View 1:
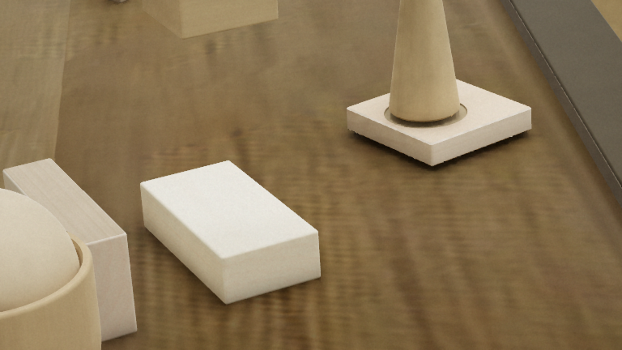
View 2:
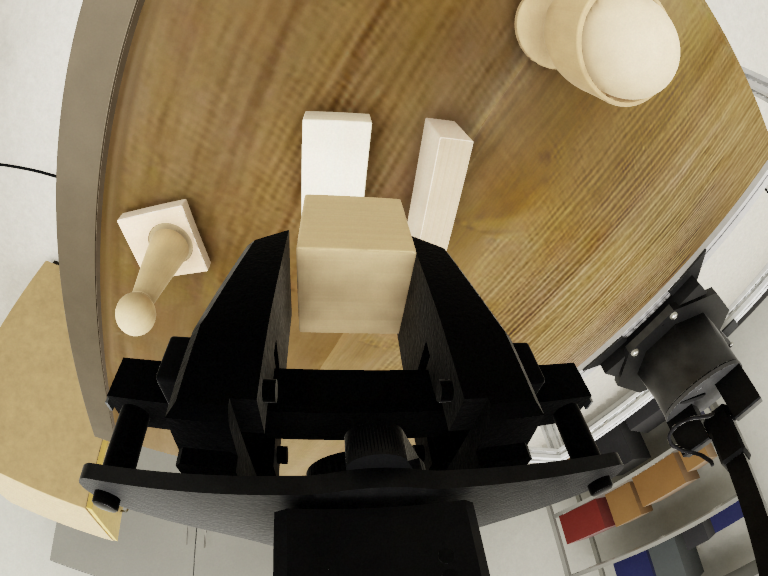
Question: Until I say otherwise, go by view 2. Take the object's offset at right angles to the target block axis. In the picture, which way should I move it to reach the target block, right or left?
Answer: left
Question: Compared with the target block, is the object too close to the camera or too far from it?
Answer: Too close
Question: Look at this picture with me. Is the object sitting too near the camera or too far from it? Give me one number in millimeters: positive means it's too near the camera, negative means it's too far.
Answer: +11 mm
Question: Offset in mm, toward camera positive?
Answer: 11 mm
